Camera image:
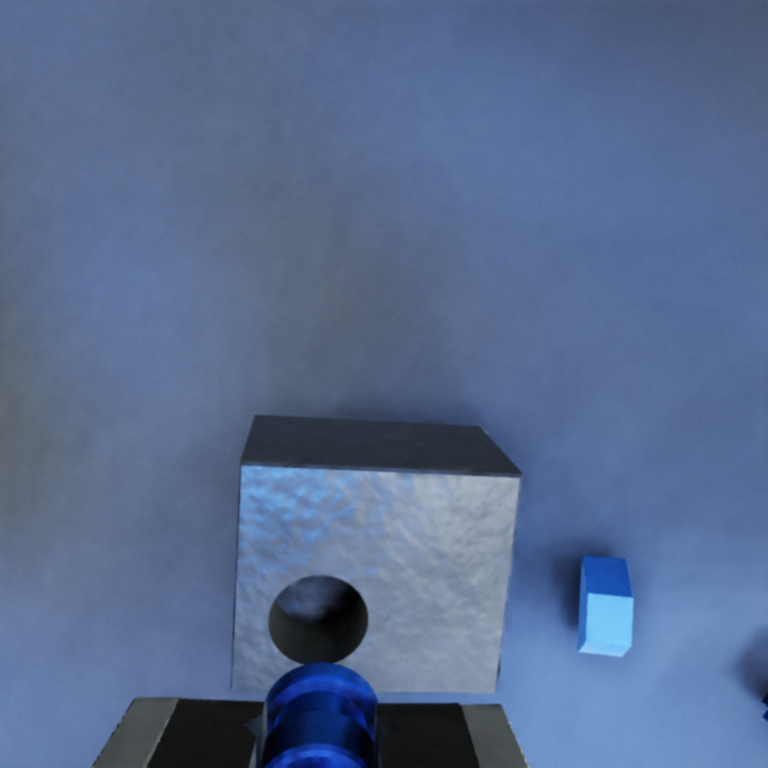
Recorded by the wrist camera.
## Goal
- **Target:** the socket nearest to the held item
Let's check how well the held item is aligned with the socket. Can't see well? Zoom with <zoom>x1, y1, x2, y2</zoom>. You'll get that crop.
<zoom>150, 438, 480, 768</zoom>
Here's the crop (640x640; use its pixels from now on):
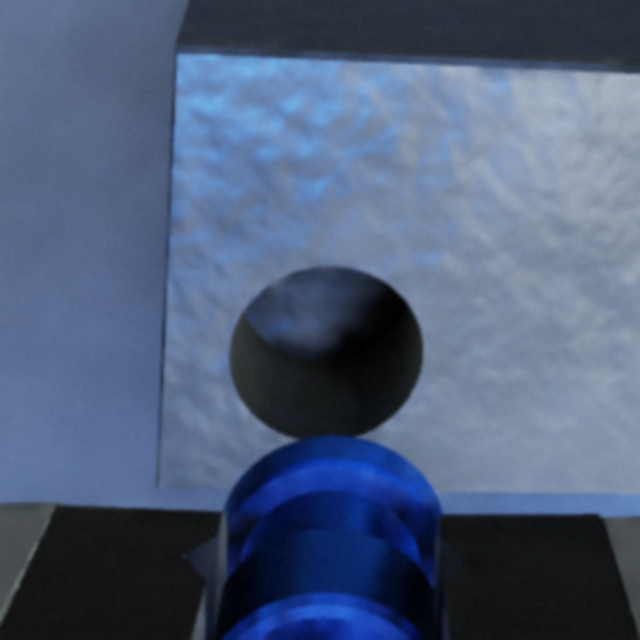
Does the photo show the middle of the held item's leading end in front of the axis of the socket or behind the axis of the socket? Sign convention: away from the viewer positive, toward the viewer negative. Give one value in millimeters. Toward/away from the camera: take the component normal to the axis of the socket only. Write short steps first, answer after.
Leading end at [332, 532], socket at [326, 355]
Gap along the axis ≈ 25.6 mm
Pushed straight in, it lands at [328, 338]
Its miss has a component of 17.3 px toward the viewer
Scale that way ≈ 11.04 px/mm
Offset = 17.3 / 11.04 = 1.6 mm
So: -1.6
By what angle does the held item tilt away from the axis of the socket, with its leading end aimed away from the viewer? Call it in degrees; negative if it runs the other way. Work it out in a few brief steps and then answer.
If it were straight, the held item would be seen about 35° from end-on
It's seen about 35° from end-on
Its rear end leans 35 - 35 = 0°
So: 0
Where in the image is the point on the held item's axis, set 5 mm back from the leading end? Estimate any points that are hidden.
[329, 583]
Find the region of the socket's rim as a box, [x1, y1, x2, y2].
[229, 266, 423, 442]
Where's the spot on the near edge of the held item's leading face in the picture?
[330, 429]
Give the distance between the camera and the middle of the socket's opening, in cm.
12.4 cm
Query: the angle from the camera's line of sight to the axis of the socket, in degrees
29
